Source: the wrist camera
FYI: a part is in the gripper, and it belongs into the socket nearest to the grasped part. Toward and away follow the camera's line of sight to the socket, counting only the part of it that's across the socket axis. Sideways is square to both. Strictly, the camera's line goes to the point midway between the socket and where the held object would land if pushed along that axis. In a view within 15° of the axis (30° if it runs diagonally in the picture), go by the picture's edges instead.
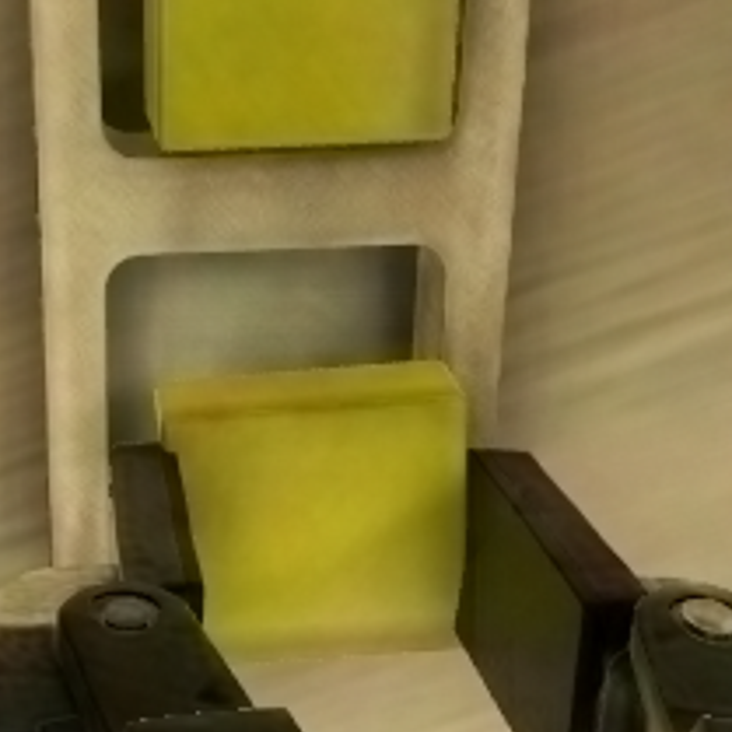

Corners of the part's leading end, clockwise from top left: [153, 378], [443, 355], [443, 599], [171, 618]
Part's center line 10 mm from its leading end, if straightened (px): [319, 535]
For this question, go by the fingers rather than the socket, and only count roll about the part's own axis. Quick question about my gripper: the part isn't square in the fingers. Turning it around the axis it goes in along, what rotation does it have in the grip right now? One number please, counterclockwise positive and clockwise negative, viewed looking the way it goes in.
6°
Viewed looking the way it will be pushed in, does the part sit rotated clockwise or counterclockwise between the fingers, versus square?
counterclockwise
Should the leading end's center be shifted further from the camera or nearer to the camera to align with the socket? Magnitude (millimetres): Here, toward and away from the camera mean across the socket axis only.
Nearer, 8 mm
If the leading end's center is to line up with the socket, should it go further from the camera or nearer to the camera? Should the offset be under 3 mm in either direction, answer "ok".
Nearer
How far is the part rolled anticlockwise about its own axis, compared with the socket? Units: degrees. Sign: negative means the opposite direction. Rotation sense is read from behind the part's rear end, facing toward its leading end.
3
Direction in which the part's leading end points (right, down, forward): [0.03, -0.35, 0.94]
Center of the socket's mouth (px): [271, 405]
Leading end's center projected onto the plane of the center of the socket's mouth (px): [291, 464]
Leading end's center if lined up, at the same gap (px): [282, 430]
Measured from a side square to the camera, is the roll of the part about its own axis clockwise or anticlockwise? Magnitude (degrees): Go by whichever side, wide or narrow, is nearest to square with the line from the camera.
Clockwise, 14 degrees
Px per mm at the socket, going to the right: 8.5
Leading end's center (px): [302, 492]
